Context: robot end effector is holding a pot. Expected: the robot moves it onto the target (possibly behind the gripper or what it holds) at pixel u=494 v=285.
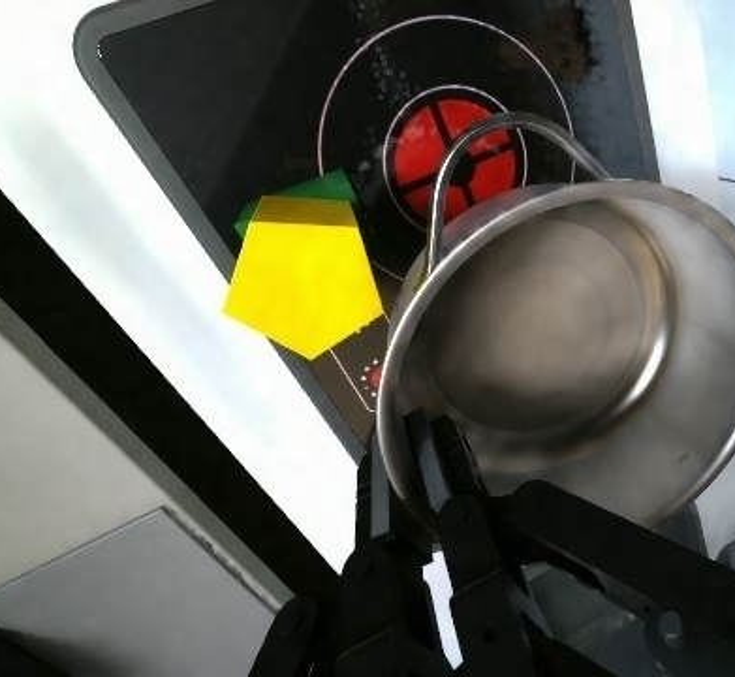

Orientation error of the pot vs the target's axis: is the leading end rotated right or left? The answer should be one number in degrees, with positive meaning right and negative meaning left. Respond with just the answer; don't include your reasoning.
3

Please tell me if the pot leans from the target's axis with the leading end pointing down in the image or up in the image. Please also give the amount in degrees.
2° down

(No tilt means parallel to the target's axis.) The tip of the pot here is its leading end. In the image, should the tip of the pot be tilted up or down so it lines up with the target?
up
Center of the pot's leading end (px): [539, 334]
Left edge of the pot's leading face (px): [404, 353]
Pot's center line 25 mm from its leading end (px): [563, 361]
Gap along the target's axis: 58.5 mm
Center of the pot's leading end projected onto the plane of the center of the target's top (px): [492, 285]
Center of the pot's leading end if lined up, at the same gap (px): [541, 333]
